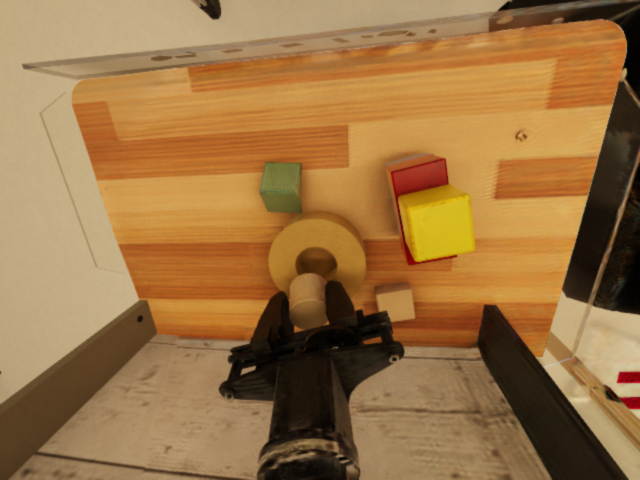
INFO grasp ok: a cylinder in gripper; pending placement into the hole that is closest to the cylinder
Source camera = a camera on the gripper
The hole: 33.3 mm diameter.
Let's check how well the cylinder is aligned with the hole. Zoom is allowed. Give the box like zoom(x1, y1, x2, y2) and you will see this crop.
zoom(270, 240, 380, 350)
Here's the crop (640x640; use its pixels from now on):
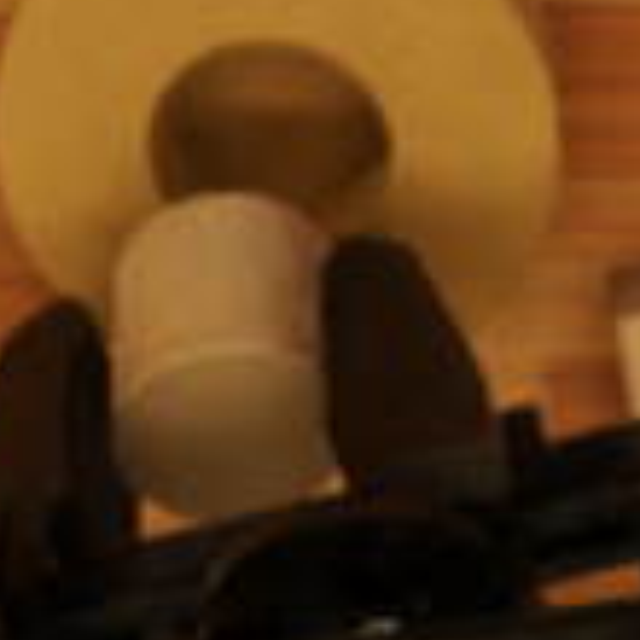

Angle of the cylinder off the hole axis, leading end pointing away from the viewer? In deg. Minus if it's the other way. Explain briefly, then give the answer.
Leading end at (227, 276)
20 mm back along its center line: (231, 385)
If it were straight, that would be at (201, 359)
The difference has a component of 19.3 px away from the viewer
At about 6.91 px/mm, that's 19.3 / 6.91 = 2.8 mm
Its tail end leans asin(2.8 / 20) = 8° that way, so its leading end points toward the viewer
Answer: -8

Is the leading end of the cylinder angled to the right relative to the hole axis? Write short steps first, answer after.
Leading end at (227, 276)
20 mm back along its center line: (231, 385)
If it were straight, that would be at (201, 359)
The difference has a component of 35.8 px to the right
At about 8.18 px/mm, that's 35.8 / 8.18 = 4.4 mm
Its tail end leans asin(4.4 / 20) = 13° that way, so its leading end points to the left
Answer: no

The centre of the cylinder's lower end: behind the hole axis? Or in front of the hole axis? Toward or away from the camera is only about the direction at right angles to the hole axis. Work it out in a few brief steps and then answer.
Leading end at (227, 276), hole at (268, 154)
Gap along the axis ≈ 8.4 mm
Pushed straight in, it lands at (236, 245)
Its miss has a component of 96.8 px away from the viewer
Scale that way ≈ 6.48 px/mm
Offset = 96.8 / 6.48 = 14.9 mm
Answer: behind
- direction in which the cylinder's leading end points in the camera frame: [-0.06, -0.52, 0.85]
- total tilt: 15 degrees
